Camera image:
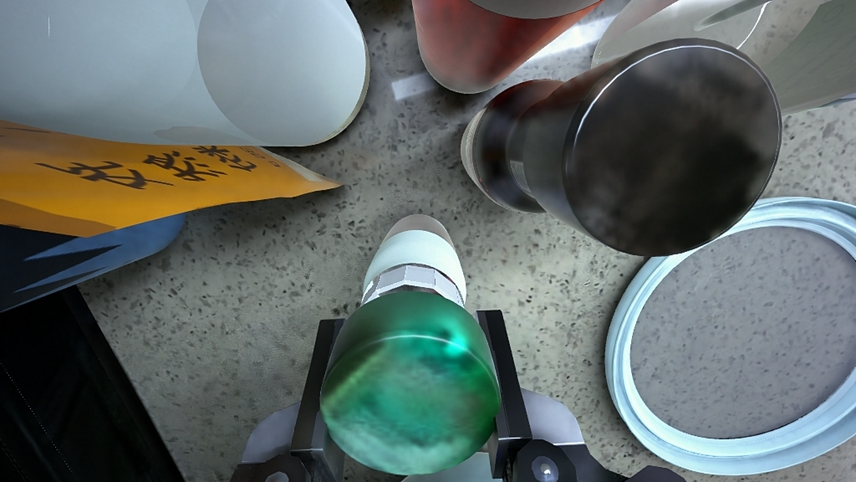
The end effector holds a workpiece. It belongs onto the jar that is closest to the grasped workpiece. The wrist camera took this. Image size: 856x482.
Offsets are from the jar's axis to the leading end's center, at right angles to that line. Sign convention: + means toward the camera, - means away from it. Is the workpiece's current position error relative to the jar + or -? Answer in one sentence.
The error is +.
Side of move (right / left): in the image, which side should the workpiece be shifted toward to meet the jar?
Left
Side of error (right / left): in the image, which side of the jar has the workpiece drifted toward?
Right
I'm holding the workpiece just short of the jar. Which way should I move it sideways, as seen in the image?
Left.
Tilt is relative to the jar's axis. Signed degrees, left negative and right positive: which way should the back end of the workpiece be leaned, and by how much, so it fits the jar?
-2°
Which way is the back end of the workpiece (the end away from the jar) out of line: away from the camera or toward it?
Away from the camera
